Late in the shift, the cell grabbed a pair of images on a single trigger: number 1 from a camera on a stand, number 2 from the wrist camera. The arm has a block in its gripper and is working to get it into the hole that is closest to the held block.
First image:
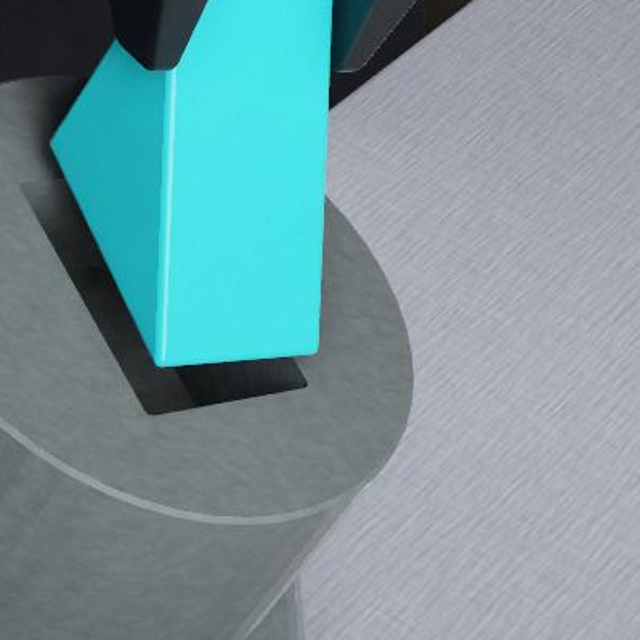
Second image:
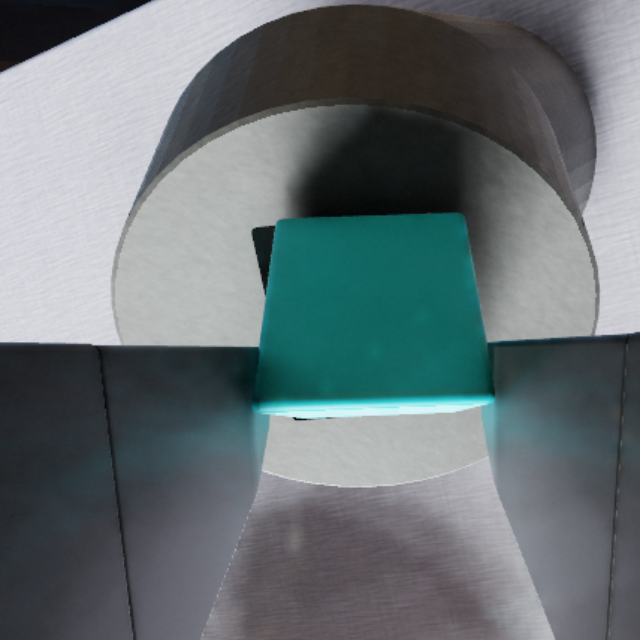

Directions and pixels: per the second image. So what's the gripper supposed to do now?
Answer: Roll the block 4° anticlockwise, as seen from its tail end. Shift the block 2.7 mm to the left and 3.9 mm further from the camera. Then push it straight in.
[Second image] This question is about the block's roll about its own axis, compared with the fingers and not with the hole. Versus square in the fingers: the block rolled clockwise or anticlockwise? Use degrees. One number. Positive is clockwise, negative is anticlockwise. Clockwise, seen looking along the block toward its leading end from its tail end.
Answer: -1
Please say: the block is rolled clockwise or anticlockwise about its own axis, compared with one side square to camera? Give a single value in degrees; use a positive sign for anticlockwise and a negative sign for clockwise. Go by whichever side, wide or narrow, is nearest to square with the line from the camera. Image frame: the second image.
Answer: 1
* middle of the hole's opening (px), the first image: [164, 285]
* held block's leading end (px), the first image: [180, 249]
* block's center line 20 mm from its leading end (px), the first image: [244, 161]
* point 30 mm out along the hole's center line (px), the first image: [257, 149]
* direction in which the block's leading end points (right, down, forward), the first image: [-0.53, 0.65, 0.54]
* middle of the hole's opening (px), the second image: [358, 325]
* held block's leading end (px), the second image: [375, 319]
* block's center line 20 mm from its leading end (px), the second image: [377, 404]
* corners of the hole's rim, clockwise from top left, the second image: [250, 227], [436, 212], [450, 408], [292, 421]
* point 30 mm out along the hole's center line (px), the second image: [354, 455]
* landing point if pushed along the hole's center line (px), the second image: [375, 307]
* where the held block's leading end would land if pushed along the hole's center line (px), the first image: [171, 263]
